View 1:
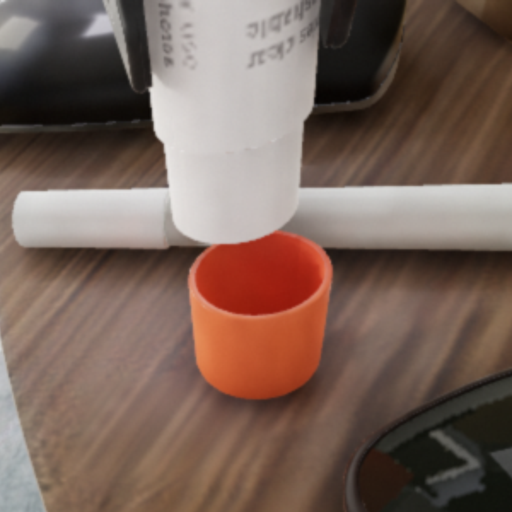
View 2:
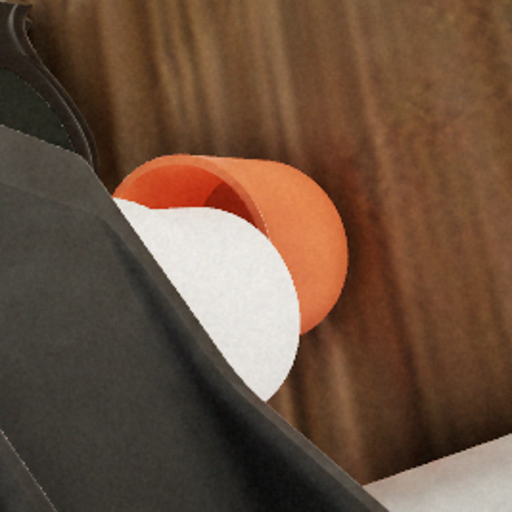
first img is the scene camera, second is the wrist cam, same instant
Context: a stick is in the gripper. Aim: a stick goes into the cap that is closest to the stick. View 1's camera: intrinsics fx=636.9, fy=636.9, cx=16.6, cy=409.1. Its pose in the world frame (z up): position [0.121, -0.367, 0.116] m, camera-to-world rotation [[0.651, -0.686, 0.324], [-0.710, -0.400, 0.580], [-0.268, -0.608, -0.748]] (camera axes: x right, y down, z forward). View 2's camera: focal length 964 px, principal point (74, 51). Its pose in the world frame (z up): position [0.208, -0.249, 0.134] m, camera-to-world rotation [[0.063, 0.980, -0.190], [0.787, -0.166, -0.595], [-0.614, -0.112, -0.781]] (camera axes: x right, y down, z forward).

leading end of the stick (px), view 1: (233, 206)
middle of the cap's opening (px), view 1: (257, 272)
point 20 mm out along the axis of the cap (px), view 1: (259, 184)
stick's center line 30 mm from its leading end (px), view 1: (229, 48)
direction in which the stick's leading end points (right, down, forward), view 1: [0.27, 0.63, 0.73]
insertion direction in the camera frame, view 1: [0.27, 0.61, 0.75]
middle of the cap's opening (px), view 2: (178, 257)
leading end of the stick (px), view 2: (204, 310)
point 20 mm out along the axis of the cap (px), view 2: (84, 267)
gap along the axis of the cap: 9.2 mm
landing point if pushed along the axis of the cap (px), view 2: (242, 303)
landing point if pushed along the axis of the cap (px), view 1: (234, 243)
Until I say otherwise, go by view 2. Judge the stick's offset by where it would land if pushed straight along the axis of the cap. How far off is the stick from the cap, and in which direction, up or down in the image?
6.6 mm down
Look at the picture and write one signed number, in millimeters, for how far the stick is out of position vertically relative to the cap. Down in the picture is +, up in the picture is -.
+6.6 mm
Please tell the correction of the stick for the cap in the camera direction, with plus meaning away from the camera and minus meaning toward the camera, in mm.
+8.1 mm
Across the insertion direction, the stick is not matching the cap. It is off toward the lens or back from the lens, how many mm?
Toward the lens, 8.1 mm.
